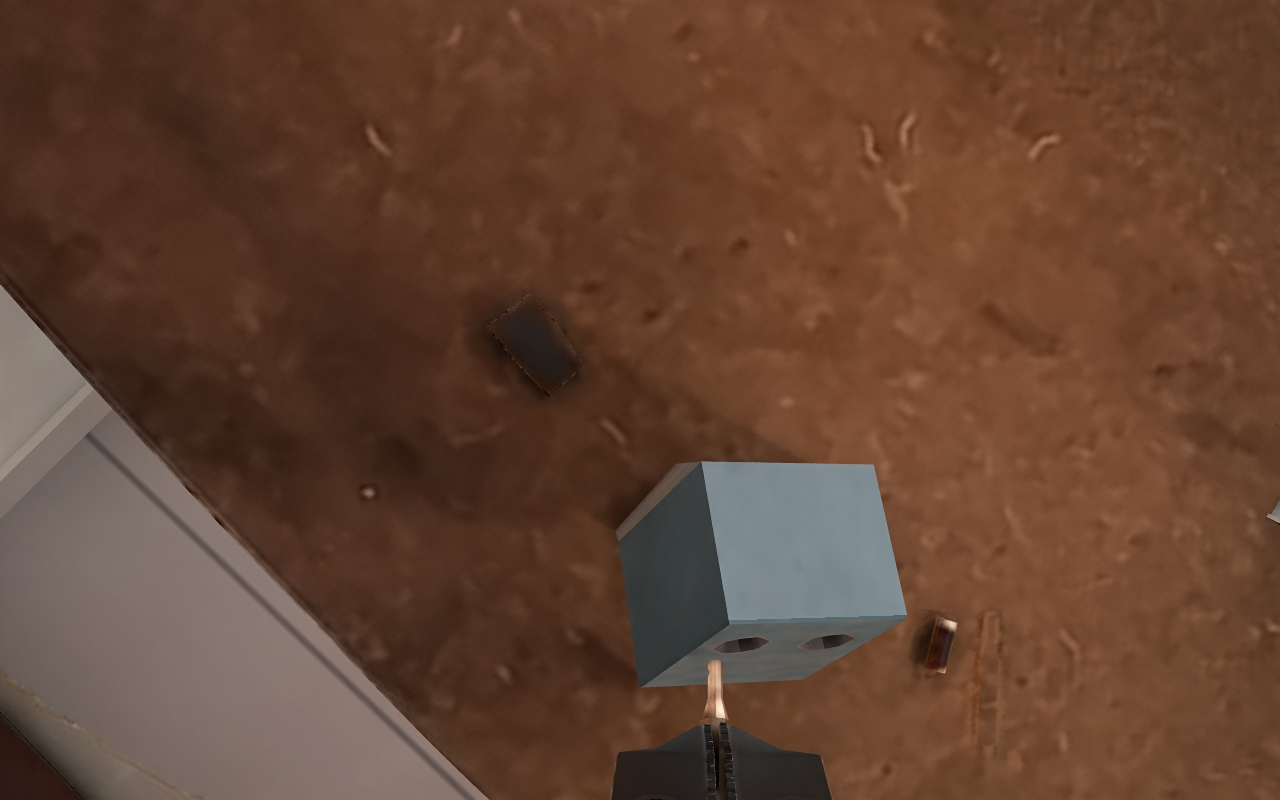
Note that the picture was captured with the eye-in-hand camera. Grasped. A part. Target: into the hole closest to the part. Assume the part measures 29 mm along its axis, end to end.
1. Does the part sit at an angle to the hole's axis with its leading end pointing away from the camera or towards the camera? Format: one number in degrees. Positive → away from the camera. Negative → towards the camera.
1
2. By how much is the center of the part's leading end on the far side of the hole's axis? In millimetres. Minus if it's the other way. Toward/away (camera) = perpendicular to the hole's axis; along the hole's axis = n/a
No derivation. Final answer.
-3.0
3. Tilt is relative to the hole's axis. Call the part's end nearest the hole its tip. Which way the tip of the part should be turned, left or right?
It should be turned to the left.
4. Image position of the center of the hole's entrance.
x=741, y=645
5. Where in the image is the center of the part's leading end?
x=715, y=661
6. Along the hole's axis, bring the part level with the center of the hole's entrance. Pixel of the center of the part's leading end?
x=712, y=645
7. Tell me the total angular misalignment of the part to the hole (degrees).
10°
